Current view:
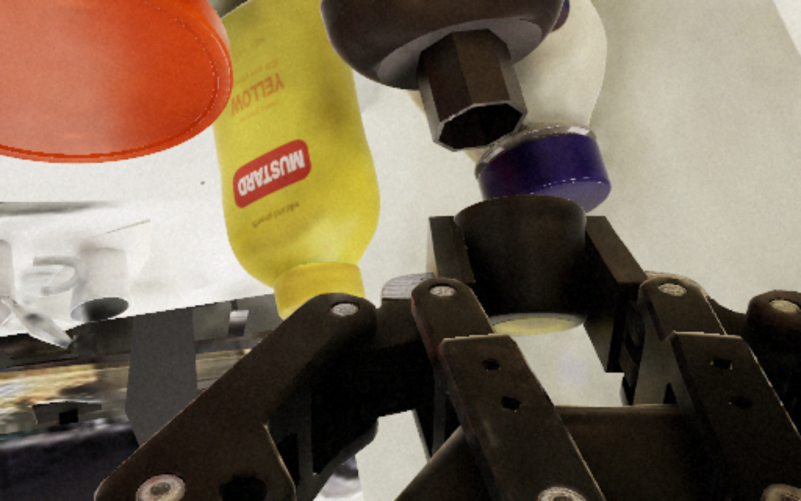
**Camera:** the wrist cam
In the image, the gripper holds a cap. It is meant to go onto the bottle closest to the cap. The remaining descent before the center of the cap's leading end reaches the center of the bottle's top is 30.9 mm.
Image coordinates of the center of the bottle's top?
(480, 127)
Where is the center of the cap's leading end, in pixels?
(517, 219)
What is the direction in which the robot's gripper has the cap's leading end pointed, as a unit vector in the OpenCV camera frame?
[-0.01, -0.95, 0.31]
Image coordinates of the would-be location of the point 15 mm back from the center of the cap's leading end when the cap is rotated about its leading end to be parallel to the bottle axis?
(534, 276)
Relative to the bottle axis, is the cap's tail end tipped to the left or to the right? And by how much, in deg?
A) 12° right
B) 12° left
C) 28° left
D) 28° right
B
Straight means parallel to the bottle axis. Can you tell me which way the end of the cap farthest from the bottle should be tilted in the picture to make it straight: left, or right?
Right
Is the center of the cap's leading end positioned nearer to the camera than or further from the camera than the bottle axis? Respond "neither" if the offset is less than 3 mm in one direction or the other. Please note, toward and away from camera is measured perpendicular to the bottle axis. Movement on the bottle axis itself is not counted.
Nearer
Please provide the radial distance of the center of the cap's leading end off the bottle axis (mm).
8.4
